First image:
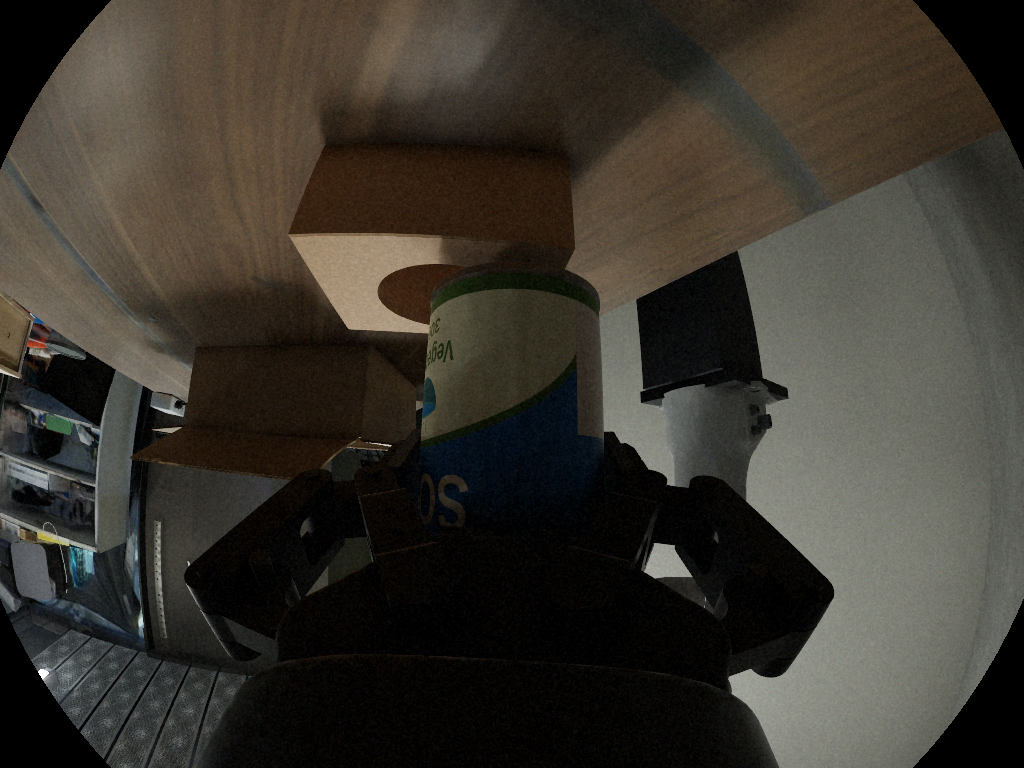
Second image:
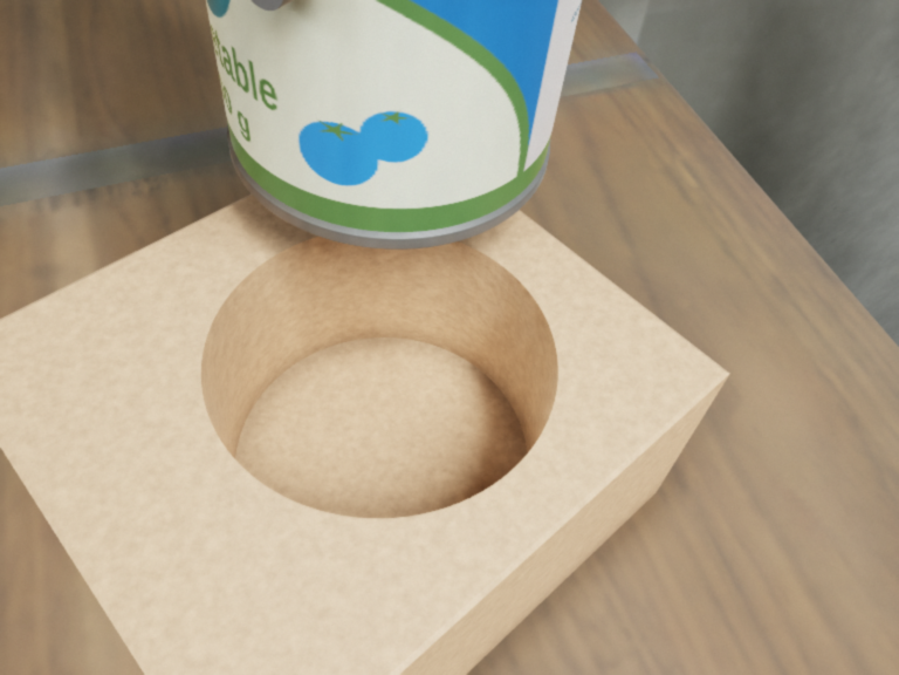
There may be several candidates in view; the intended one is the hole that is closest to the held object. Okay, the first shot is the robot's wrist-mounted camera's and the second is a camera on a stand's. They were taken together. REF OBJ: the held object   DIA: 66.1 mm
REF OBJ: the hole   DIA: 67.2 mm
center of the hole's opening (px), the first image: (445, 300)
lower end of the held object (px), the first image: (515, 305)
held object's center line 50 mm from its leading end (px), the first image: (512, 432)
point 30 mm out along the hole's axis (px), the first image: (440, 359)
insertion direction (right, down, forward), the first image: [0.03, -0.97, 0.25]
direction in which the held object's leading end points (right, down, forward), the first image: [0.02, -0.97, 0.24]
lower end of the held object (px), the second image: (391, 134)
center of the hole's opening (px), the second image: (382, 352)
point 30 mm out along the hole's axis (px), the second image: (382, 242)
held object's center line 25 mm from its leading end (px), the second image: (394, 24)
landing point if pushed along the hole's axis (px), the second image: (391, 192)
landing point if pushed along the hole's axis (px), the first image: (516, 270)
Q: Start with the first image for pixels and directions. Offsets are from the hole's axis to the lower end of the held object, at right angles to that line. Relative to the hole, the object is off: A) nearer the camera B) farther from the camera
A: A
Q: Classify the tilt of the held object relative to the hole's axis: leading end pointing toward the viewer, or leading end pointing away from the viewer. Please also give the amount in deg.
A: toward, 1°
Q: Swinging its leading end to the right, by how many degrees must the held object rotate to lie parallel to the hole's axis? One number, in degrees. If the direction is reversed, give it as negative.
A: 1
